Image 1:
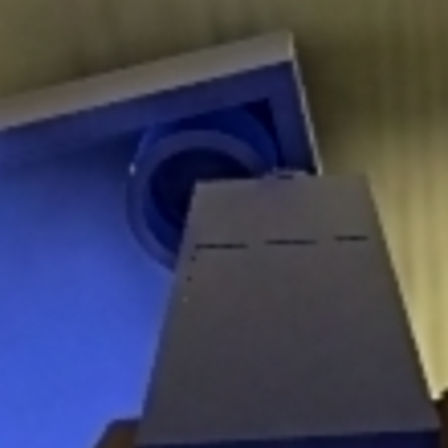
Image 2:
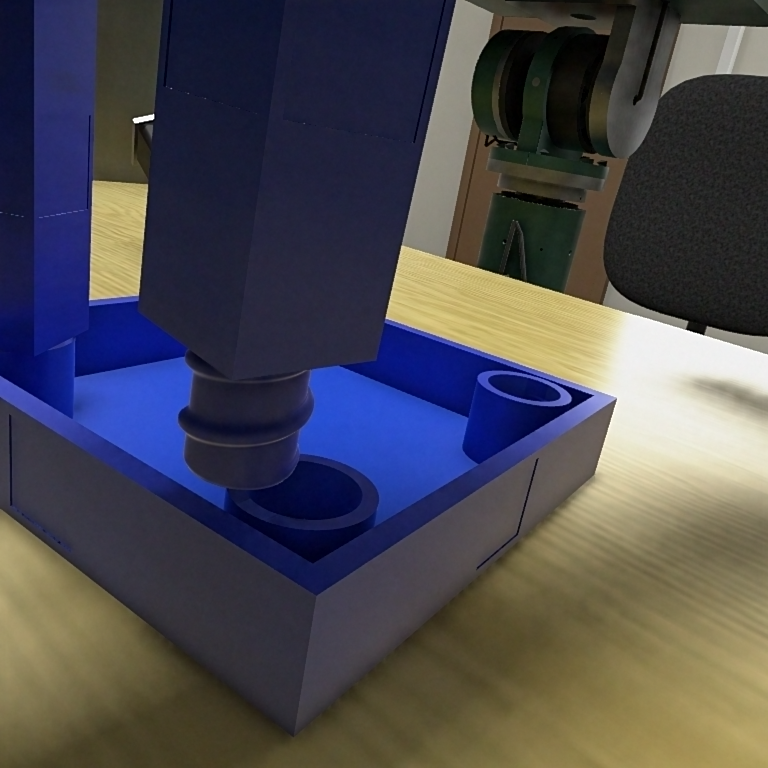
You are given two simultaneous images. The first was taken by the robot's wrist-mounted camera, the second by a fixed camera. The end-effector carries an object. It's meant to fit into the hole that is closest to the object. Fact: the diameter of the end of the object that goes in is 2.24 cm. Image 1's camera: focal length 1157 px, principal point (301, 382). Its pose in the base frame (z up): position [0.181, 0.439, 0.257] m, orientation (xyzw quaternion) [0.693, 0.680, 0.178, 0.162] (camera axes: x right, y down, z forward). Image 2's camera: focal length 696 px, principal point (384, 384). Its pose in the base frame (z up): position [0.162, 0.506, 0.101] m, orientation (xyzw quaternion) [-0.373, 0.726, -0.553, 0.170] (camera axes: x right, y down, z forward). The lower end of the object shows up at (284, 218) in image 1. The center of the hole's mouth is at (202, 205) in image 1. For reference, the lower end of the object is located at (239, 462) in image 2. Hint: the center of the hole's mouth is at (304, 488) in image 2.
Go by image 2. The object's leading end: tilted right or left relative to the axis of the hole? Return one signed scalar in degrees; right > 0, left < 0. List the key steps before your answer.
Leading end at (239, 462)
50 mm back along its center line: (281, 189)
If it were straight, that would be at (270, 186)
The difference has a component of 12.5 px right
At about 6.35 px/mm, that's 12.5 / 6.35 = 2.0 mm
Its rear end leans asin(2.0 / 50) = 2° that way, so its leading end points left
=> -2
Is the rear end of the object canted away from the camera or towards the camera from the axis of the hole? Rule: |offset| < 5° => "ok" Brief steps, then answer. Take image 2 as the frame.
If it were straight, the object would be seen about 63° from end-on
It's seen about 60° from end-on
Its rear end leans 63 - 60 = 3° towards the camera, so its leading end points away from the camera
=> ok
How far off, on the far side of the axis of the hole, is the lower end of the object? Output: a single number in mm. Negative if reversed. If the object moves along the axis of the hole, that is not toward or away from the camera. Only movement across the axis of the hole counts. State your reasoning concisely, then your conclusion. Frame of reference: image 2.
Image 2: leading end at (239, 462), hole at (304, 488)
Image 1: leading end at (284, 218), hole at (202, 205)
Let g be the gap along the axis, d the offset away from image 2's camera, and s the offset to the right in image 2
s ≈ -12.9 mm
In image 2 it looks 3.2 mm out along the axis: 0.88 g + 0.48 d + 0.02 s = 3.2
In image 1 it looks -0.2 mm out along the axis: 0.33 g + 0.85 d - 0.42 s = -0.2
Solving: g = 9.6 mm, d = -10.3 mm
=> -10.3
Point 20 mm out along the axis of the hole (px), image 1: (197, 240)
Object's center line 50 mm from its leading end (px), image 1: (286, 308)
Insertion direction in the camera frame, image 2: [-0.17, 0.93, 0.33]
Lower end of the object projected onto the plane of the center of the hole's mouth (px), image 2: (234, 507)
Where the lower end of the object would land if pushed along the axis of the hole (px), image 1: (283, 202)
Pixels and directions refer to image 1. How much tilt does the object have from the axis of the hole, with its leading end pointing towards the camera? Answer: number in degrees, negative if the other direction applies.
-3
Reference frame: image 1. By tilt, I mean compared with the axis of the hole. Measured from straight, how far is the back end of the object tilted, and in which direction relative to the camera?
3°, toward the camera
